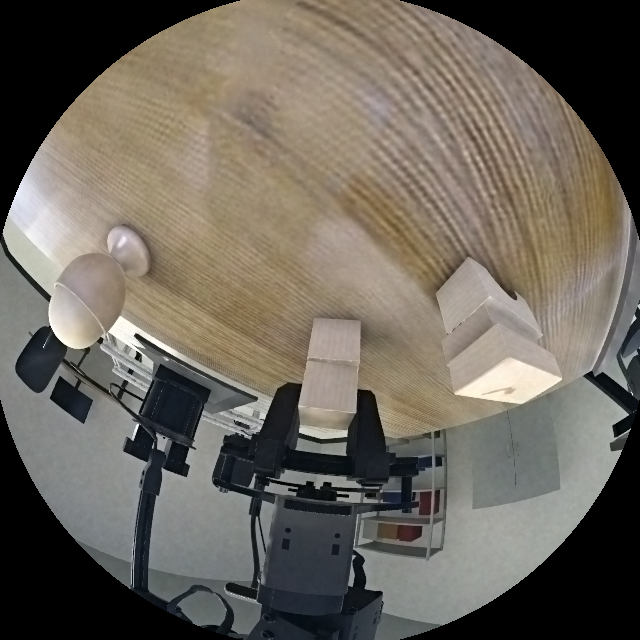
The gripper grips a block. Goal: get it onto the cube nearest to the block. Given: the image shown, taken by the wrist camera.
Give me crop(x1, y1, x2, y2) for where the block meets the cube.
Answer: crop(250, 340, 370, 460)
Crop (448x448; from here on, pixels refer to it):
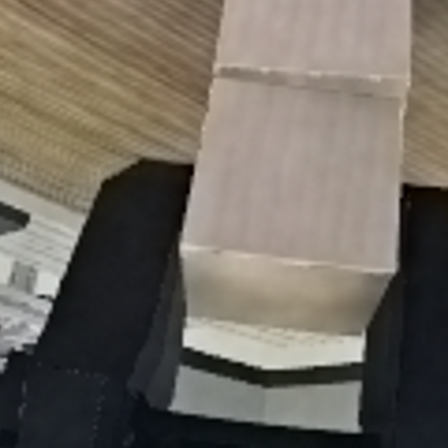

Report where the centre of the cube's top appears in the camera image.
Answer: (311, 119)

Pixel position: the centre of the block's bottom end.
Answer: (299, 134)

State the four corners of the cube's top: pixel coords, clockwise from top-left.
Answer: (211, 65), (411, 80), (395, 163), (229, 149)

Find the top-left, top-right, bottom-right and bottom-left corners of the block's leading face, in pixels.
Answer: (213, 72), (403, 96), (372, 184), (211, 164)

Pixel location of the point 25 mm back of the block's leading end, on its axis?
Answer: (283, 274)

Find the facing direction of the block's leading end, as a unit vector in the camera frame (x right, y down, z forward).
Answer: [0.12, -0.70, 0.71]

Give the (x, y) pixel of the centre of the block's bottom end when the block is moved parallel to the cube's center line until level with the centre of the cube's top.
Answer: (301, 124)

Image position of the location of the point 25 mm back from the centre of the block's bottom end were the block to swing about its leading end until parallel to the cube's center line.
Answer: (282, 278)

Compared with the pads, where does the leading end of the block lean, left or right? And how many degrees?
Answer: 0°

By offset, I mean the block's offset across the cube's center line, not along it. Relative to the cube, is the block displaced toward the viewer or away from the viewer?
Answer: Away from the viewer

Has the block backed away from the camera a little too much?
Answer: Yes

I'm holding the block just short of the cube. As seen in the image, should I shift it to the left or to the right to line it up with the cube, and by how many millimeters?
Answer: To the right, 2 mm

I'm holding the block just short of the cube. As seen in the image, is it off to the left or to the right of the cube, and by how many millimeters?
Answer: To the left, 2 mm

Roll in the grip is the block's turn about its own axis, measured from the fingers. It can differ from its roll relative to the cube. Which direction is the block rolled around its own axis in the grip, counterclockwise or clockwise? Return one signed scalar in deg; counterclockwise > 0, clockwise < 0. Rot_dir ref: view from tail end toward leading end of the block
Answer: -1

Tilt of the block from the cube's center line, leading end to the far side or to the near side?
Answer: far side

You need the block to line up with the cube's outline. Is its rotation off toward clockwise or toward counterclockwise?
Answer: It's off toward clockwise.

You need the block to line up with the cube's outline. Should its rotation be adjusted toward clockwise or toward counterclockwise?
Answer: It should be adjusted toward counterclockwise.
